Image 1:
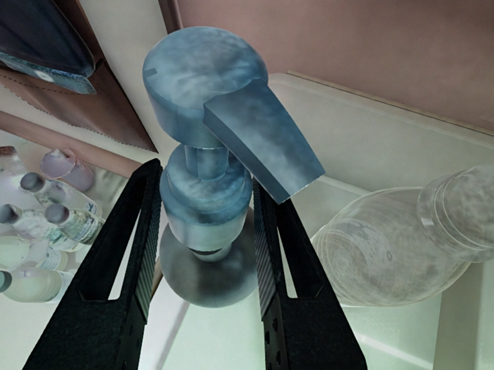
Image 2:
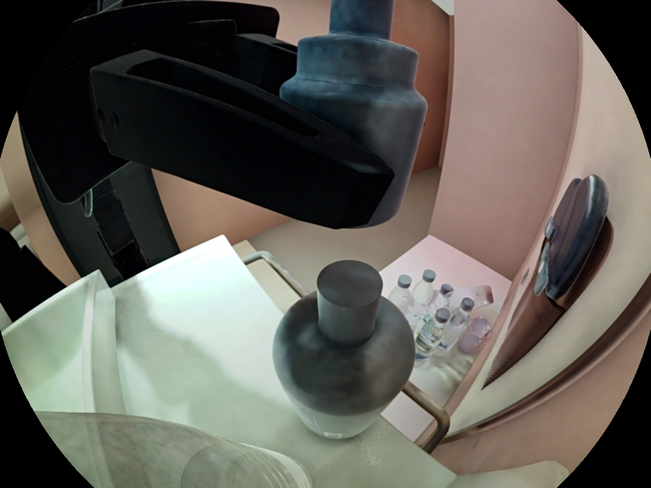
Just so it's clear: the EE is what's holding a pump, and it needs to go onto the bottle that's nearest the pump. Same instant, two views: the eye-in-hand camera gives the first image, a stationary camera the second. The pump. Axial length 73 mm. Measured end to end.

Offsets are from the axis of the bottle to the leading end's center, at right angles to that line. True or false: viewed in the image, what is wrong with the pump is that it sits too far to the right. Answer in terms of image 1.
True
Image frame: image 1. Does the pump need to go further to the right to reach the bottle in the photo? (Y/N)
N
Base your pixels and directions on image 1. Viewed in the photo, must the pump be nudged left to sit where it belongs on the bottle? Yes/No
Yes
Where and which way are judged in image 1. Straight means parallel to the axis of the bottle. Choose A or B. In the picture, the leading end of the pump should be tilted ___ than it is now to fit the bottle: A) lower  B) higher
B
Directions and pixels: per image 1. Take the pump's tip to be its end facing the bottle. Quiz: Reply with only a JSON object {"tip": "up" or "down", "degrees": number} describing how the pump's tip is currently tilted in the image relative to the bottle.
{"tip": "down", "degrees": 8}
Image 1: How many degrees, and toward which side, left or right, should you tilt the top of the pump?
6 degrees, left
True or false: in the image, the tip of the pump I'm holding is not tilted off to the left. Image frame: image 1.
False
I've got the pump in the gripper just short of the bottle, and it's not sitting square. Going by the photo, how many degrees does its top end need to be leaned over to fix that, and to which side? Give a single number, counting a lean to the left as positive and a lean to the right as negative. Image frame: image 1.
6°
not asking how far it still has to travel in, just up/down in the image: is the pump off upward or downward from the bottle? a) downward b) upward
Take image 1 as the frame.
a
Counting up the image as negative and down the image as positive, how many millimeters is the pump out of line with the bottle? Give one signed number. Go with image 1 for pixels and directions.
+1 mm
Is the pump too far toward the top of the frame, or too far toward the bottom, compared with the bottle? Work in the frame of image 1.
Too far toward the bottom
